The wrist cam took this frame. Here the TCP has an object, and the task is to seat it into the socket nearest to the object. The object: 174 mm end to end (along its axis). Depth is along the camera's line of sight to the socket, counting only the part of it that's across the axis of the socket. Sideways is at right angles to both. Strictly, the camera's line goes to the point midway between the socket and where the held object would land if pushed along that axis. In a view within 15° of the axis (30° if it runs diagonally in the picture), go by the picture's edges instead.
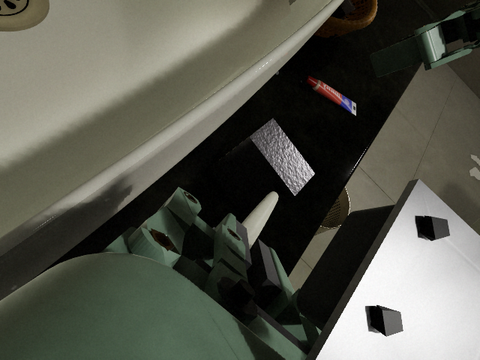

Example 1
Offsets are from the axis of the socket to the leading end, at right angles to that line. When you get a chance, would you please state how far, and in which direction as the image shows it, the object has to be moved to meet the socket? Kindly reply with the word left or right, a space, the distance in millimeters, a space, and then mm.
left 1 mm

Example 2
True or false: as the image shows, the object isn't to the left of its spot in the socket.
True

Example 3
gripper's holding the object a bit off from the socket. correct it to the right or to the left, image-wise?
to the left

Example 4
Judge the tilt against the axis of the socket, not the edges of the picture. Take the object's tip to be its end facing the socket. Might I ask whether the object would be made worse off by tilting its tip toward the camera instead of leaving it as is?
No

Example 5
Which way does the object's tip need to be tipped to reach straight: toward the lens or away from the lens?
Toward the lens, by 8°.

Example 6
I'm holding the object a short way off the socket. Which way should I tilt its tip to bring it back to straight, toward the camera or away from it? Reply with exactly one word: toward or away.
toward

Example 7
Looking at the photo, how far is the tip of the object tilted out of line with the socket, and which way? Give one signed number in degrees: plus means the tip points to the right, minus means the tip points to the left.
-6°

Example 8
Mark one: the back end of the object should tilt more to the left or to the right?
left

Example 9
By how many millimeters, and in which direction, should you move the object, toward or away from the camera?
6 mm away from the camera
